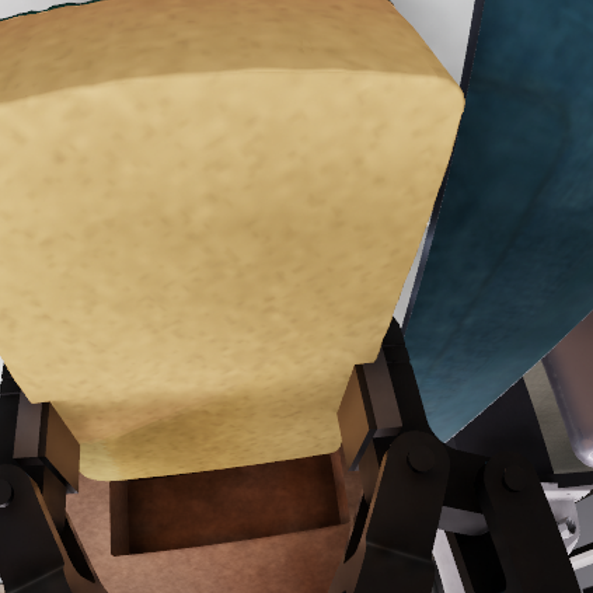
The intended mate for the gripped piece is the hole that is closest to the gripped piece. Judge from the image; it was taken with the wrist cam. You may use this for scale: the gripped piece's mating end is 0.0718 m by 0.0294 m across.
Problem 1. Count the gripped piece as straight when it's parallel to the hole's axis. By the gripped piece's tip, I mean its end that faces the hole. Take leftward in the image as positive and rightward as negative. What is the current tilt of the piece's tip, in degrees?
5°
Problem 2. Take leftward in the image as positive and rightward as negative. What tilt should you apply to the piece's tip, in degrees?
-5°
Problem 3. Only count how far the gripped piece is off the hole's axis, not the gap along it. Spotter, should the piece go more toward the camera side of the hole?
Yes
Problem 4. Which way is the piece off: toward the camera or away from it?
Away from the camera, 16 mm.
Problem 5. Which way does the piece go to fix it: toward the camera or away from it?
Toward the camera, 16 mm.
